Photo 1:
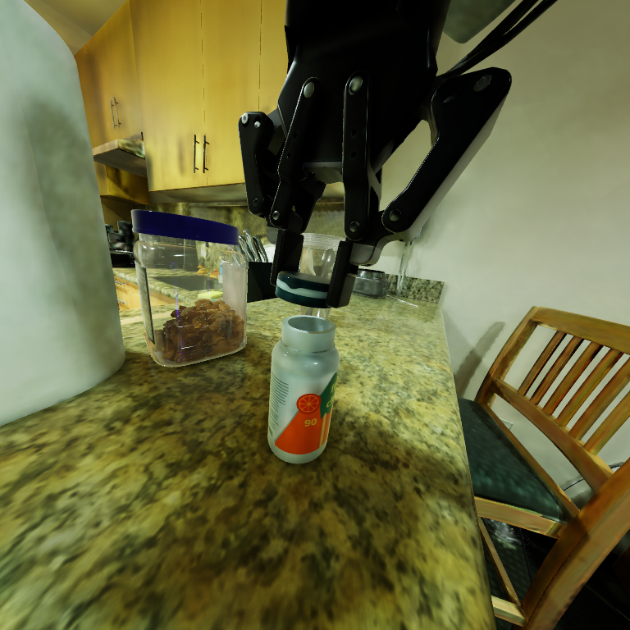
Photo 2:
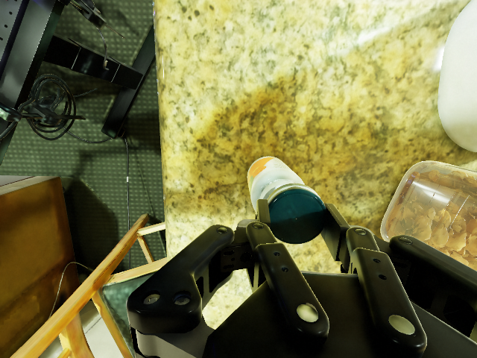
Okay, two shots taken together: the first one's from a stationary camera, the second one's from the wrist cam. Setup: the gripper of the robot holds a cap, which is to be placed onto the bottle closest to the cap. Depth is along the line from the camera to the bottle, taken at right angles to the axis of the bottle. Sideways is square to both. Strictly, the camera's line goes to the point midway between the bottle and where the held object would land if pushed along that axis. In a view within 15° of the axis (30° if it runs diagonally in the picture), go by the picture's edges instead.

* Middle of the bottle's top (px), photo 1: x=309, y=323
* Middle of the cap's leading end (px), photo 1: x=305, y=298
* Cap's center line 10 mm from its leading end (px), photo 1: x=308, y=284
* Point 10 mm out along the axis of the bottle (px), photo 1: x=311, y=309
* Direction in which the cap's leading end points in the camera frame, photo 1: [-0.20, 0.94, 0.29]
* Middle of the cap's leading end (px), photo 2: x=293, y=209
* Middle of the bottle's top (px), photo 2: x=284, y=207
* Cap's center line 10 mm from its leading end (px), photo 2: x=295, y=215
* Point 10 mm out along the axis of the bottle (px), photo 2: x=287, y=212
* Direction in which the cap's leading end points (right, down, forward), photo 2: [0.08, -0.29, 0.95]
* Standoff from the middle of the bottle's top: 18.1 mm
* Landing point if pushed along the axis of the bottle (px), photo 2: x=287, y=200
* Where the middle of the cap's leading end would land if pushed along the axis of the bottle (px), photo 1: x=303, y=324

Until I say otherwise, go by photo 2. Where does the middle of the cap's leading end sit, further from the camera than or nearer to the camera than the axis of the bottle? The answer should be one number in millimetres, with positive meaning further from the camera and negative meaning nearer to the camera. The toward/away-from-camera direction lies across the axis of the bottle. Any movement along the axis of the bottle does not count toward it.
-3.7

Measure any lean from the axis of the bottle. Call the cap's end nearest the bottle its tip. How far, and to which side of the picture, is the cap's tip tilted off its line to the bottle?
5° to the right

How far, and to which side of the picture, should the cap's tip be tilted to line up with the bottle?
5° to the left

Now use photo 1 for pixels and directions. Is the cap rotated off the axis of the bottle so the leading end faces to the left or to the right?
Left
